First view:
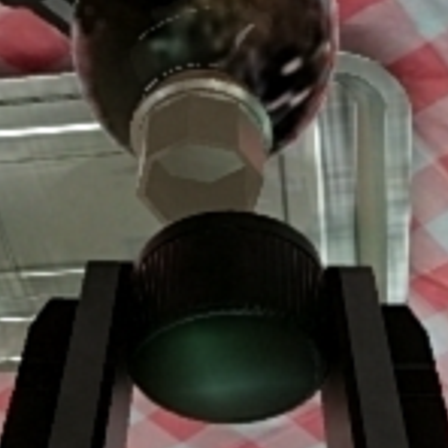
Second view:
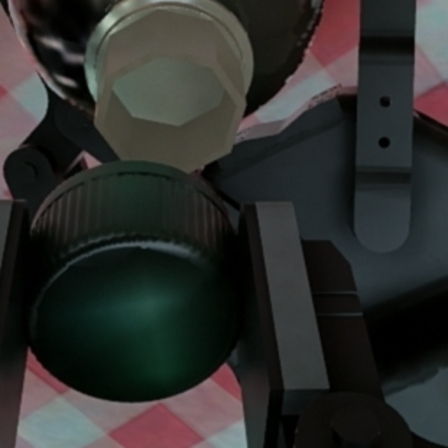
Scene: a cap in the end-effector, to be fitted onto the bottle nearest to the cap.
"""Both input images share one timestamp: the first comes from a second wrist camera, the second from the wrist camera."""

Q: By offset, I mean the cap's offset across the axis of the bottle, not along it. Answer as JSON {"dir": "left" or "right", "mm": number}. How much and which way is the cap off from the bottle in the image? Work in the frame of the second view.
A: {"dir": "left", "mm": 5.4}
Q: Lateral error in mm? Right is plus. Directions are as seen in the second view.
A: -5.4 mm
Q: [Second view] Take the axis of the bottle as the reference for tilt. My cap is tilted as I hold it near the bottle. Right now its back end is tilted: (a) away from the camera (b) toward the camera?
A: b
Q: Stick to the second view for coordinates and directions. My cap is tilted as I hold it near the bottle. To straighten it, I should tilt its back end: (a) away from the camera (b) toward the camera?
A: a
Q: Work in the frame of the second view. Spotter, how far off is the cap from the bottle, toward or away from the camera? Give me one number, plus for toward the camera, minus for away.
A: -6.0 mm
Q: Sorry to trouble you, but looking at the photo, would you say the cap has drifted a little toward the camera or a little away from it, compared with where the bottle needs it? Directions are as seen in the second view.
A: away
